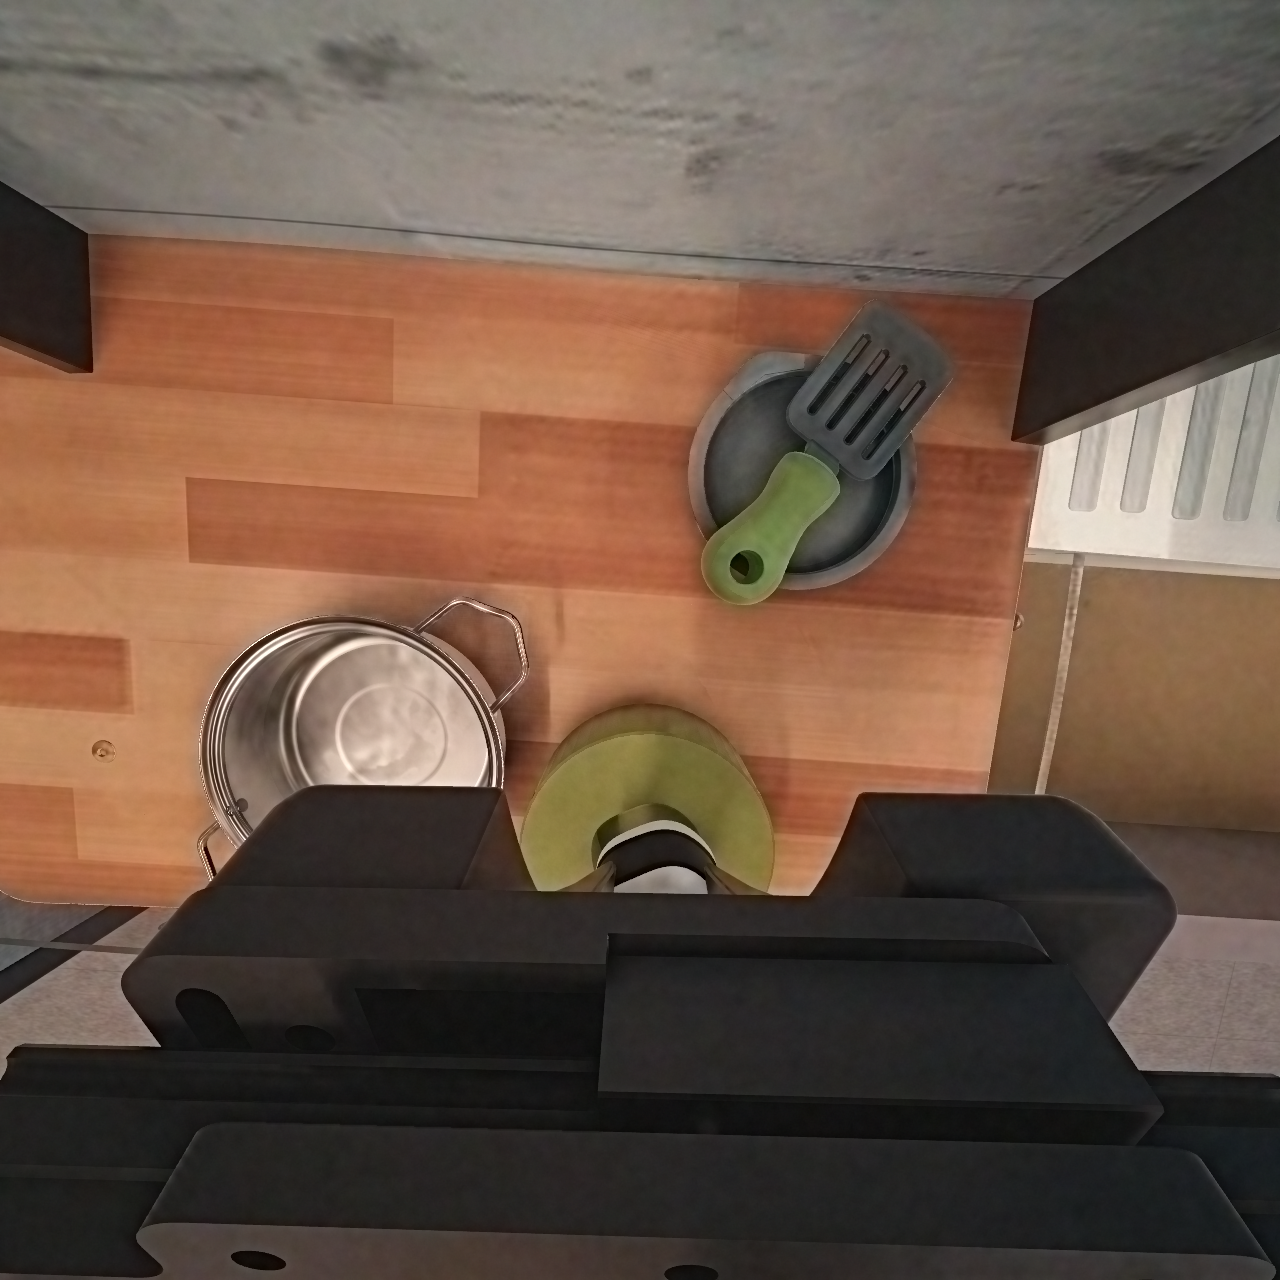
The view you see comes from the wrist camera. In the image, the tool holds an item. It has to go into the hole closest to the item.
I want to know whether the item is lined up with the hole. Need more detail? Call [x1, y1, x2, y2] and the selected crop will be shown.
[530, 720, 760, 950]
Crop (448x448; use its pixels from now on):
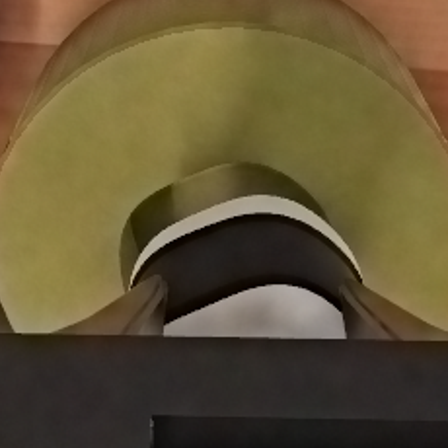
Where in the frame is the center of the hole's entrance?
[227, 265]
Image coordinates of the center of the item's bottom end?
[245, 296]
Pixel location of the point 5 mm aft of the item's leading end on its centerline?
[246, 315]
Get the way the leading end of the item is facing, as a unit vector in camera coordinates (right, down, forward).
[0.00, -0.13, 0.99]
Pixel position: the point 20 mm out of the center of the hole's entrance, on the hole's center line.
[229, 336]
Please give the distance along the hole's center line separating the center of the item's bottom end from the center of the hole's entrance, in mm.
14.2
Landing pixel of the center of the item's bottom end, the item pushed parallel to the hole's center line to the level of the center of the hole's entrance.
[243, 249]
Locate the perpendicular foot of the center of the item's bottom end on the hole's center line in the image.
[229, 314]
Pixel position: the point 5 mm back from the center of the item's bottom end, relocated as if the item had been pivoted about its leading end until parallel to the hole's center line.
[246, 315]
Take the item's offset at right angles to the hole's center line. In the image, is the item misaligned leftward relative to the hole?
No
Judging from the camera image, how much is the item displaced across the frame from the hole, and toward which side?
2.6 mm toward the right
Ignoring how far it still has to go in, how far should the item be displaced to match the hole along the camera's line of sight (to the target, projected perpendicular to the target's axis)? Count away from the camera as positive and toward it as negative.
+2.7 mm
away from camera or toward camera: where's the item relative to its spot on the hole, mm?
toward camera, 2.7 mm
